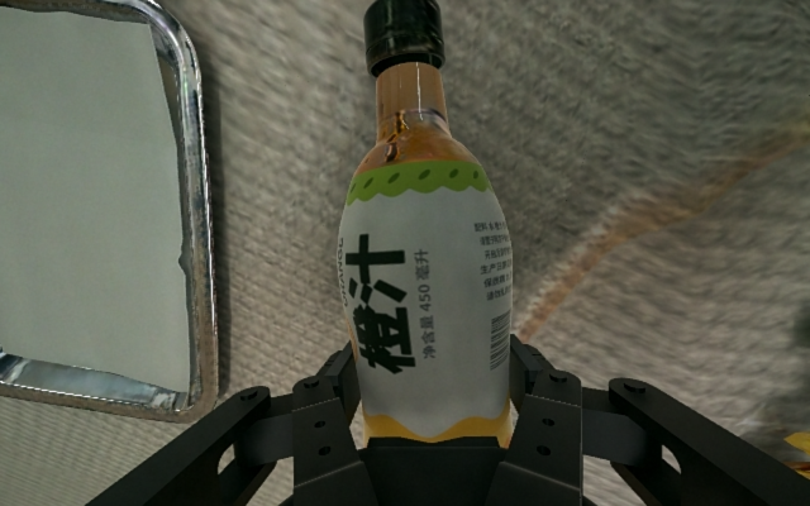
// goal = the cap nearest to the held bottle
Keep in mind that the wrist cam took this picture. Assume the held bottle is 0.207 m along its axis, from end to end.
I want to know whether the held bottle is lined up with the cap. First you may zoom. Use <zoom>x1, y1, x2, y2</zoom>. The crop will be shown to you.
<zoom>230, 0, 570, 340</zoom>
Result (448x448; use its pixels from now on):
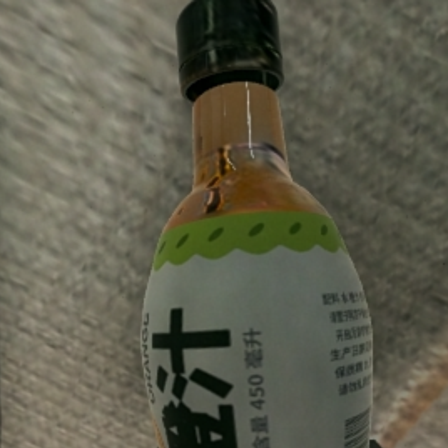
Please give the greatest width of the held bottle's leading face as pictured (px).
87
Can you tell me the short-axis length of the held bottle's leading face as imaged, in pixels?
46
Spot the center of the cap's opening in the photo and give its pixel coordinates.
(232, 89)
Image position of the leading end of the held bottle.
(235, 108)
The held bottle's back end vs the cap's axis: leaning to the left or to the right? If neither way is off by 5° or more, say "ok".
ok
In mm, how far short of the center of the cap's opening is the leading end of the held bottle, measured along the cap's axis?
5.6 mm
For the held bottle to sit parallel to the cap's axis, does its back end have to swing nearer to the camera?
no
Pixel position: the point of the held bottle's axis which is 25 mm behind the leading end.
(242, 191)
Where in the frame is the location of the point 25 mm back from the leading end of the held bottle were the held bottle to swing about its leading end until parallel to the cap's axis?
(243, 194)
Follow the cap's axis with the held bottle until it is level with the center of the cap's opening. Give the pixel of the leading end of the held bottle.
(233, 87)
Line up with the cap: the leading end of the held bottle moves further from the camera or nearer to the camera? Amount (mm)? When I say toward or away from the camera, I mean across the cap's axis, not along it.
1.8 mm further
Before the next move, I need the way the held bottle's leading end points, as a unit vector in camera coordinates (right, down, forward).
[-0.09, -0.99, -0.06]
